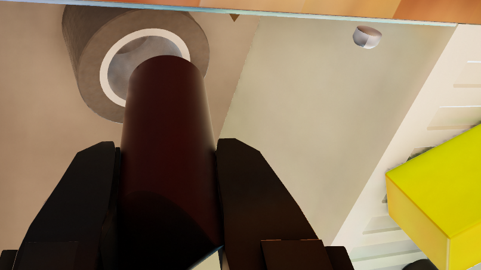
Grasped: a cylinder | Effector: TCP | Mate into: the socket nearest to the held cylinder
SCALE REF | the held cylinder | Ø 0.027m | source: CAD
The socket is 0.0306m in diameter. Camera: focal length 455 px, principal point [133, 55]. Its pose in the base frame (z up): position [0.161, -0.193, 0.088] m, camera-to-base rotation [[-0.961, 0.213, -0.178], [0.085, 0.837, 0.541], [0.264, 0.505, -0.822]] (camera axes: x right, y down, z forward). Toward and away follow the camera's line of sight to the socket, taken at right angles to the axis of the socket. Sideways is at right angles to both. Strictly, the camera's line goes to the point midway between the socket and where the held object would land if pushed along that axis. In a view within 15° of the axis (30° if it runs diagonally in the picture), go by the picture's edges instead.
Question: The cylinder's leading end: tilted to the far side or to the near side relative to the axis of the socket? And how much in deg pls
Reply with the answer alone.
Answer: 12° to the far side
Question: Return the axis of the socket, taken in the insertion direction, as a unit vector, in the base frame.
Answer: [0.00, 0.00, -1.00]
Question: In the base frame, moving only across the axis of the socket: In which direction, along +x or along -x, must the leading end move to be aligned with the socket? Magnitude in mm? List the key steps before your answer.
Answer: Move right ≈ -3.4 mm, along [-0.94, -0.34, 0.00]
Move to the far side ≈ 2.8 mm, along [-0.34, 0.94, 0.00]
x: -3.4 × -0.94 + 2.8 × -0.34 = 2.2 mm
Answer: 2.2 mm +x
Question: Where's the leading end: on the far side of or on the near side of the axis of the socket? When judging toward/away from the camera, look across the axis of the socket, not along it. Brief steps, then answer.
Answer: Leading end at [166, 88], socket at [145, 70]
Gap along the axis ≈ 18.5 mm
Pushed straight in, it lands at [150, 61]
Its miss has a component of 5.9 px to the near side
Scale that way ≈ 2.08 px/mm
Offset = 5.9 / 2.08 = 2.8 mm
Answer: Near side
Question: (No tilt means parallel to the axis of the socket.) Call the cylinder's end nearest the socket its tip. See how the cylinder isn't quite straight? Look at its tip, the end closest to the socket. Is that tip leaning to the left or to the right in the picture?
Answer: Right
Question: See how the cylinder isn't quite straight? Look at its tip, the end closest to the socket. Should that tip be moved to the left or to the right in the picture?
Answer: Left
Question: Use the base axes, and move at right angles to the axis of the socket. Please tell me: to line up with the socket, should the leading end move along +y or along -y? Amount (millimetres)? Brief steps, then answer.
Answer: Move right ≈ -3.4 mm, along [-0.94, -0.34, 0.00]
Move to the far side ≈ 2.8 mm, along [-0.34, 0.94, 0.00]
y: -3.4 × -0.34 + 2.8 × 0.94 = 3.8 mm
Answer: 3.8 mm +y
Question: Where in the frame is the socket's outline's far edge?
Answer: [160, 96]
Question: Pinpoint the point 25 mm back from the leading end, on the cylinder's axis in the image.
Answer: [167, 131]
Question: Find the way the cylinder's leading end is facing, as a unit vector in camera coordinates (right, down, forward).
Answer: [0.05, -0.46, 0.89]
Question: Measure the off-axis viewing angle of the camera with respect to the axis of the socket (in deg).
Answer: 37
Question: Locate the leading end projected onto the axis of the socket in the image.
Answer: [160, 98]
